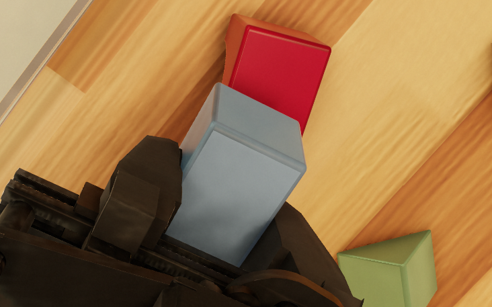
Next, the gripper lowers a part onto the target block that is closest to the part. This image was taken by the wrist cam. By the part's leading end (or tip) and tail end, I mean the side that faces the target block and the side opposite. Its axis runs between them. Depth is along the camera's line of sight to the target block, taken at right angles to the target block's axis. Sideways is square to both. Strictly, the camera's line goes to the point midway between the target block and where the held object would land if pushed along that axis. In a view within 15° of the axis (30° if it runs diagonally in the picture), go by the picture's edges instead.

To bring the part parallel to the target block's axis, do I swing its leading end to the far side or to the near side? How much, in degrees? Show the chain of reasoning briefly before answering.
Leading end at [211, 177]
20 mm back along its center line: [207, 214]
If it were straight, that would be at [221, 204]
The difference has a component of 3.9 px to the far side
At about 3.28 px/mm, that's 3.9 / 3.28 = 1.2 mm
Its tail end leans asin(1.2 / 20) = 3° that way, so its leading end points to the near side
So: far side, 3°

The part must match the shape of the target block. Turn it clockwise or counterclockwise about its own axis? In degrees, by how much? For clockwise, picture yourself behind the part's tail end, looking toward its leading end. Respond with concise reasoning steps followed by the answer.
Across its leading end, its midline runs from [171, 158] to [250, 196]
Matched to the target block, that would run from [169, 165] to [254, 189]
So it's rolled about 11° clockwise
So: counterclockwise, 11°

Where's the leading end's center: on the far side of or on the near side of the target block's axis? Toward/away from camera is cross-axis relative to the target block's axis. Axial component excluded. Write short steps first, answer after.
Leading end at [211, 177], target block at [262, 125]
Gap along the axis ≈ 13.2 mm
Pushed straight on, it lands at [206, 162]
Its miss has a component of 5.9 px to the far side
Scale that way ≈ 2.87 px/mm
Offset = 5.9 / 2.87 = 2.1 mm
So: far side

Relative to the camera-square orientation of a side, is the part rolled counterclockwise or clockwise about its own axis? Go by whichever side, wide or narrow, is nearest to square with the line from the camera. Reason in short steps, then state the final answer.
Across its leading end, its midline runs from [171, 158] to [250, 196]
Square to the camera, that would run from [167, 172] to [256, 182]
So it's rolled about 22° clockwise
So: clockwise
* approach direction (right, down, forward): [-0.10, -0.29, 0.95]
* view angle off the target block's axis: 21°
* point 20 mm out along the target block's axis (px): [277, 145]
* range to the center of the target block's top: 20.3 cm
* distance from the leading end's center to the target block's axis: 21.9 mm
